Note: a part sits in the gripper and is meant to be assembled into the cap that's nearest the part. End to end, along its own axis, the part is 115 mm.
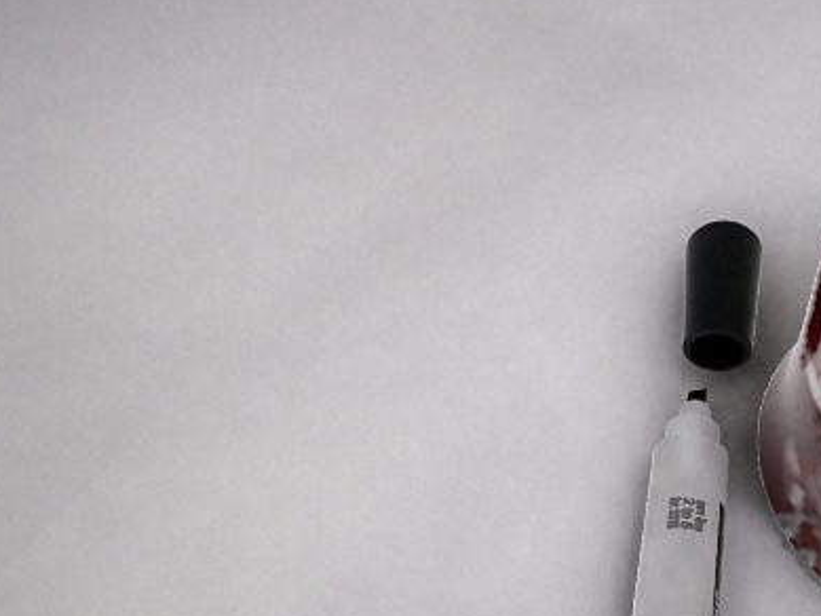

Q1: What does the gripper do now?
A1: Swing the part's tail end 7.8 degrees further from the camera, pivoting on its leading end. Move the part 3 mm to the right. Then push it straight in.
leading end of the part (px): [699, 390]
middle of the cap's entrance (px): [717, 351]
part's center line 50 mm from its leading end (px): [681, 579]
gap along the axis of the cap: 10 mm
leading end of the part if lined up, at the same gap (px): [714, 387]
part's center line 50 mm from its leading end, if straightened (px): [680, 593]
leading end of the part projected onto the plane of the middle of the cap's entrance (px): [702, 354]
